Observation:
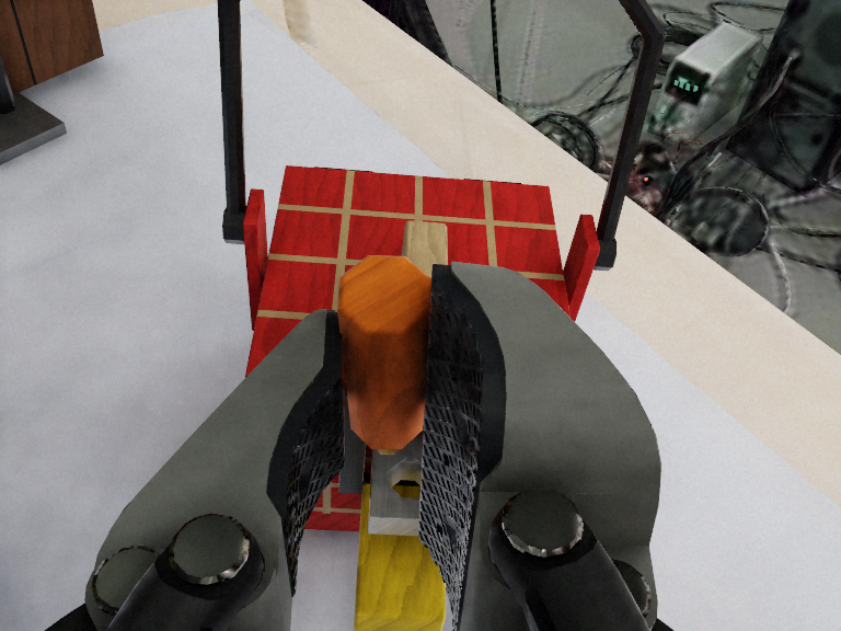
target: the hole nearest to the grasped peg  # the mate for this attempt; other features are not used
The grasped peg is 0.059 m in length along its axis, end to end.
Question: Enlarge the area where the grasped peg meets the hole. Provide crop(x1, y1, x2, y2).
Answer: crop(230, 320, 440, 530)
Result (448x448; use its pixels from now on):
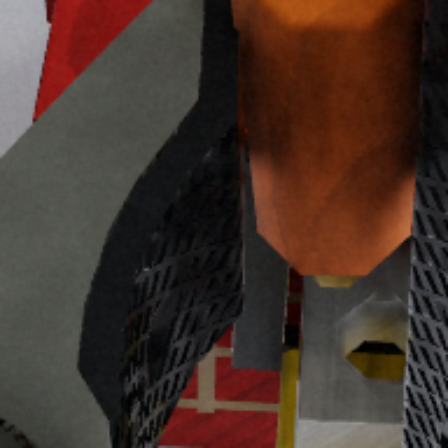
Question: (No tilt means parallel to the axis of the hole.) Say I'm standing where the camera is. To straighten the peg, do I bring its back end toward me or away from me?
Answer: Away
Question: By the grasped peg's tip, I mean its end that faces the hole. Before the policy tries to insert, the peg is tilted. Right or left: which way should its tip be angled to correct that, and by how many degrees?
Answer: Left, 2 degrees
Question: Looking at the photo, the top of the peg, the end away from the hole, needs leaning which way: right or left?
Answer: right
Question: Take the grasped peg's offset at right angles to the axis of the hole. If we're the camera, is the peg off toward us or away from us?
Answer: away from us
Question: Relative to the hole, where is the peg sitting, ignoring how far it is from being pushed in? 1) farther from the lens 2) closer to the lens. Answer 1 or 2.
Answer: 1
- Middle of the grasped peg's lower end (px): (336,272)
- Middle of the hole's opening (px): (383,341)
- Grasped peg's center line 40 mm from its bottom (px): (333,74)
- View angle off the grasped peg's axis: 21°
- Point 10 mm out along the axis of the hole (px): (392,284)
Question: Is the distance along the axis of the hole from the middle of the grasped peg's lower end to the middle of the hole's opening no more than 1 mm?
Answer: No
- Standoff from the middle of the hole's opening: 9 mm
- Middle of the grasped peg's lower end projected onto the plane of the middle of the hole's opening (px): (330,323)
